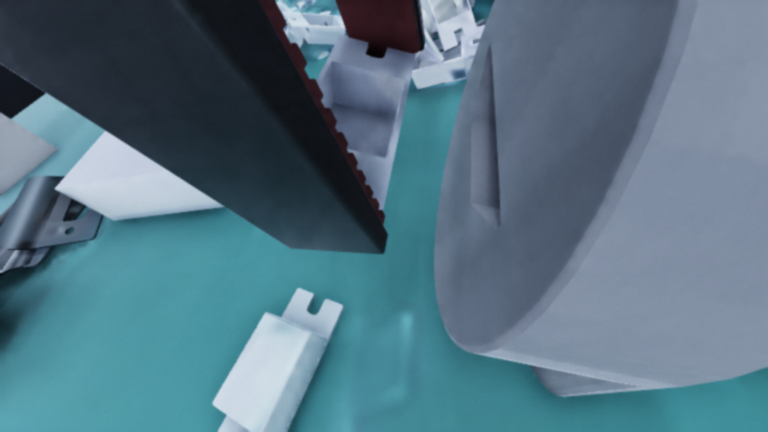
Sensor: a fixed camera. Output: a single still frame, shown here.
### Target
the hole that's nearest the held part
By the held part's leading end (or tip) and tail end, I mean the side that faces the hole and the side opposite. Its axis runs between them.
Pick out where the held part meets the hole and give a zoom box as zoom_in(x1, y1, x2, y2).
zoom_in(220, 50, 570, 400)
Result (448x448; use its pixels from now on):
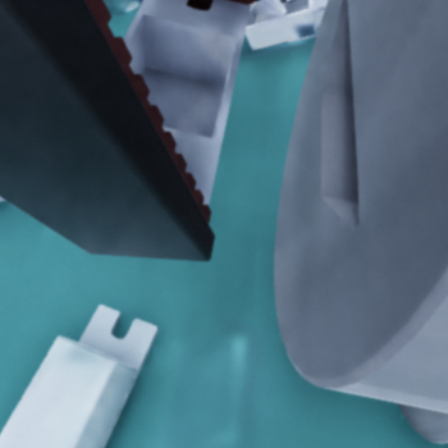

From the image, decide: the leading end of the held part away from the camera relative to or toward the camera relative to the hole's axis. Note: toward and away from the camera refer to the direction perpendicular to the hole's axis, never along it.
Away

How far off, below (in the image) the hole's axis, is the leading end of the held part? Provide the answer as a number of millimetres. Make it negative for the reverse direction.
3.9

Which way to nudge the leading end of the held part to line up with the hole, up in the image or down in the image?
Up

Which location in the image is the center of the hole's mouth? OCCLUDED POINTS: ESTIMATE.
(335, 109)

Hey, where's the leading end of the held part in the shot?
(229, 109)

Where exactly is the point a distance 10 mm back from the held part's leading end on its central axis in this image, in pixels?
(184, 100)

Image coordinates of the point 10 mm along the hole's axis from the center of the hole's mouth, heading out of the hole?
(285, 99)

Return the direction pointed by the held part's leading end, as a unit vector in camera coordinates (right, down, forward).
[0.98, 0.20, -0.01]

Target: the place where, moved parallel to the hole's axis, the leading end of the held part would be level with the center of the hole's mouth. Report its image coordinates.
(323, 127)

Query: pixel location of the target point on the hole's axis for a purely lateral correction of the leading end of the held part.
(232, 90)

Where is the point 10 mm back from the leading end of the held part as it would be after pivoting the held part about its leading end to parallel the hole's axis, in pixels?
(184, 101)
